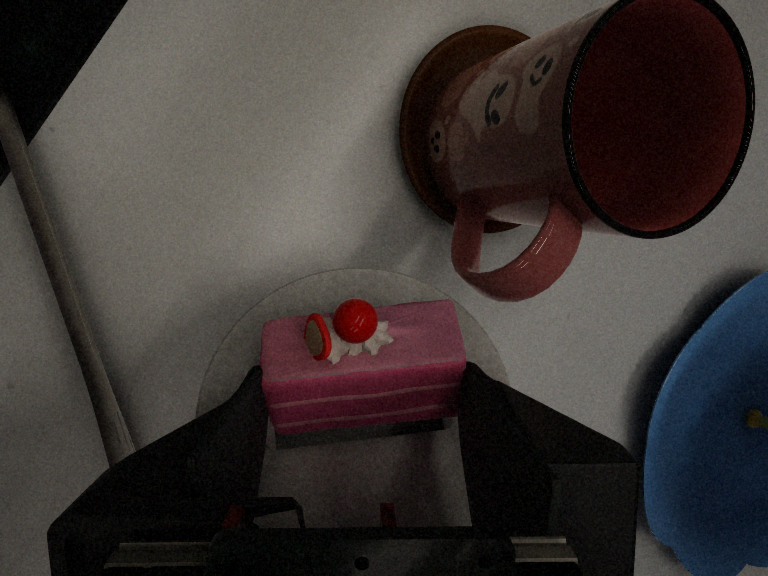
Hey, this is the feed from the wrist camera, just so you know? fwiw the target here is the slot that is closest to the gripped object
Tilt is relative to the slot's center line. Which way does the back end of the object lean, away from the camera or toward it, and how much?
Away from the camera, 11.3 degrees.

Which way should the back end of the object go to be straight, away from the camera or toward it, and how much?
Toward the camera, 11.3 degrees.

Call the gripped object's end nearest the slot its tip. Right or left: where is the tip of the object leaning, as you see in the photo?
right

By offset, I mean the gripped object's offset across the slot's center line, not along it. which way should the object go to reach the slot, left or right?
left

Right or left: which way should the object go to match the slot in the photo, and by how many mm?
Left, 3 mm

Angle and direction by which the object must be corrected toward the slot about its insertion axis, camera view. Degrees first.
1.9° counterclockwise

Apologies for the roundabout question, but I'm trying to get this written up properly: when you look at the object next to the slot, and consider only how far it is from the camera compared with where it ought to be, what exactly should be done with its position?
Move it closer to the camera

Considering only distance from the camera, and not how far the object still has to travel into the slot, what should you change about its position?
Move it closer to the camera
